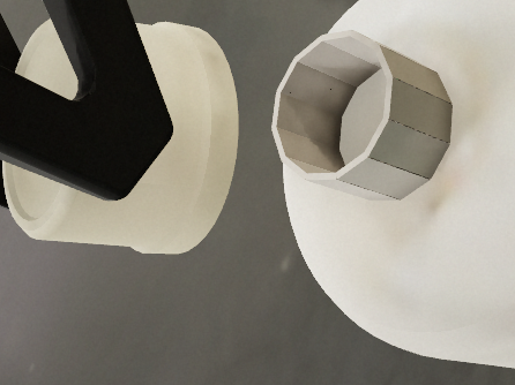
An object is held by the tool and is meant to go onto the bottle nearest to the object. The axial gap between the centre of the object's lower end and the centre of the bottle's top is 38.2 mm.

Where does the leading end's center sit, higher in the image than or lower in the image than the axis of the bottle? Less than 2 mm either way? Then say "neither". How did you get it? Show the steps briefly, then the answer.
Leading end at [179, 138], bottle at [328, 104]
Gap along the axis ≈ 38.2 mm
Pushed straight on, it lands at [323, 183]
Its miss has a component of 76.8 px down in the image
Scale that way ≈ 4.94 px/mm
Offset = 76.8 / 4.94 = 15.5 mm
=> Lower

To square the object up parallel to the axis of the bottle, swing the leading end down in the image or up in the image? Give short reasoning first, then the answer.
Leading end at [179, 138]
10 mm back along its center line: [127, 132]
If it were straight, that would be at [133, 124]
The difference has a component of 10.0 px down in the image
At about 5.99 px/mm, that's 10.0 / 5.99 = 1.7 mm
Its tail end leans asin(1.7 / 10) = 10° that way, so its leading end points up in the image
=> Down

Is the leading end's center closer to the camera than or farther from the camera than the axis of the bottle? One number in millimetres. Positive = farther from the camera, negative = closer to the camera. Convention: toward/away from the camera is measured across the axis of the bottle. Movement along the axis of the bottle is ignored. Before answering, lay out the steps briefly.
Leading end at [179, 138], bottle at [328, 104]
Gap along the axis ≈ 38.2 mm
Pushed straight on, it lands at [323, 183]
Its miss has a component of 20.8 px closer to the camera
Scale that way ≈ 3.63 px/mm
Offset = 20.8 / 3.63 = 5.7 mm
=> -5.7

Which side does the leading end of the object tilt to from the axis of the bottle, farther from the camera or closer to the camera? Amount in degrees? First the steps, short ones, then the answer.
Leading end at [179, 138]
10 mm back along its center line: [127, 132]
If it were straight, that would be at [133, 124]
The difference has a component of 4.7 px farther from the camera
At about 3.44 px/mm, that's 4.7 / 3.44 = 1.4 mm
Its tail end leans asin(1.4 / 10) = 8° that way, so its leading end points closer to the camera
=> 8 degrees closer

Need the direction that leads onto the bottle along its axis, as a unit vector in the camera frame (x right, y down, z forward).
[0.72, 0.29, 0.63]

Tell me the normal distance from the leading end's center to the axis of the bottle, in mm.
16.6
